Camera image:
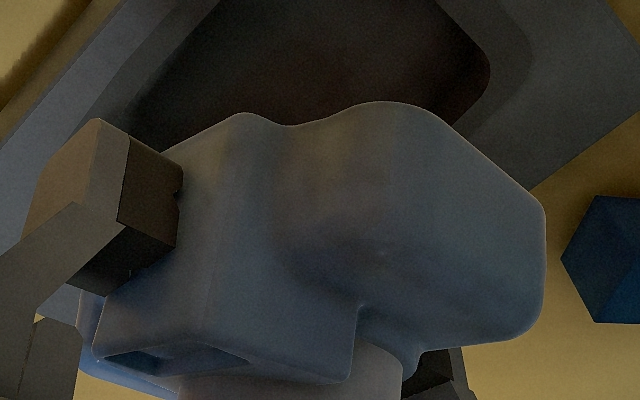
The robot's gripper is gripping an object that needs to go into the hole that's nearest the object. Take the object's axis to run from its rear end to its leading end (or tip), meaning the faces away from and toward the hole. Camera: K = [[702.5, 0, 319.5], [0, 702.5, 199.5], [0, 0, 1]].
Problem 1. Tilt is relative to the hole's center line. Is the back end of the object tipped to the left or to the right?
left
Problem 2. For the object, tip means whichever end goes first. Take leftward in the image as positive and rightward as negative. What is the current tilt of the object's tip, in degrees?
-16°
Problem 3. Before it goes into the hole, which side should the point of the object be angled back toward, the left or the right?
It should be angled back toward the left.
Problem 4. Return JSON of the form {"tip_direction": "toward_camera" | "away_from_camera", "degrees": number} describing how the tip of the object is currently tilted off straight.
{"tip_direction": "toward_camera", "degrees": 21}
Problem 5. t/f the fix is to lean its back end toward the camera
true
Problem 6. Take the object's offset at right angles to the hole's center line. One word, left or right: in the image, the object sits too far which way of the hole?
right
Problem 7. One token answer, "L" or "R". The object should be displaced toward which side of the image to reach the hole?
L
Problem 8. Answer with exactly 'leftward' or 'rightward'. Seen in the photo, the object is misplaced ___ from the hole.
rightward
